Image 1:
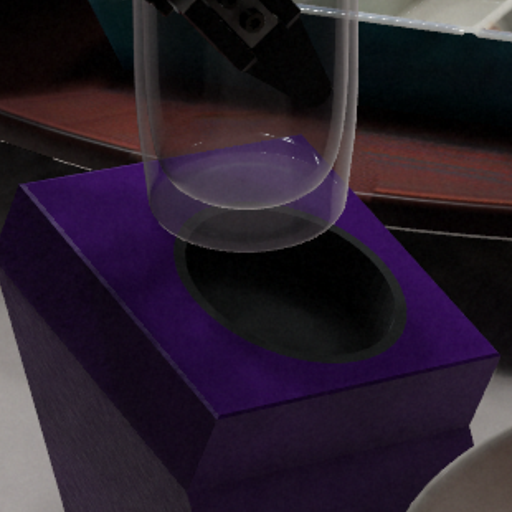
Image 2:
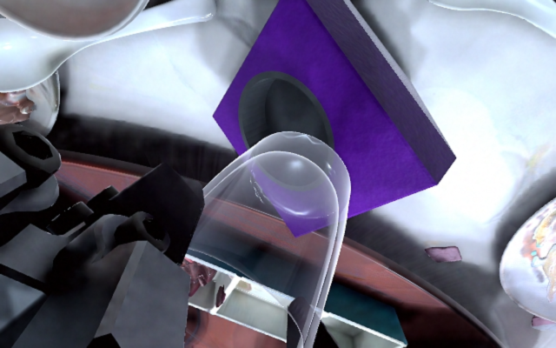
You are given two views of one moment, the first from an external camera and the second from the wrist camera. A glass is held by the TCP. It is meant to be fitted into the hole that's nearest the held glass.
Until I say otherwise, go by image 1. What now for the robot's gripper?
Tilt the glass's tail end 19° right, pivoting on its leading end. Move the glass 17 mm right and 13 mm to the near side. Then guide it straight in.
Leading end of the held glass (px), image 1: (247,201)
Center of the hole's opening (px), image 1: (290,281)
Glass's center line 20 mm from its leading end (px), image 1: (246,132)
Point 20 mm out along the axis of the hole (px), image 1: (316,219)
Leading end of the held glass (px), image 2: (297,179)
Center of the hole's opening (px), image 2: (280,135)
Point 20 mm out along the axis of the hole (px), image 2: (250,151)
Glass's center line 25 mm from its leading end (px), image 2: (276,213)
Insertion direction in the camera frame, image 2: [0.66, -0.43, 0.62]
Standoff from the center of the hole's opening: 8 mm
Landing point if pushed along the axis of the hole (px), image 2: (307,171)
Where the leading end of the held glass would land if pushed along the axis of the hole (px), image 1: (237,225)
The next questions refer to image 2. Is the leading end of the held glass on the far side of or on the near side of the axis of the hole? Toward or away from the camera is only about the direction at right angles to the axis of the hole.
Near side
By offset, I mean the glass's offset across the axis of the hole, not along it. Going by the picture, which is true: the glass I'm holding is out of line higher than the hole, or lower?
lower
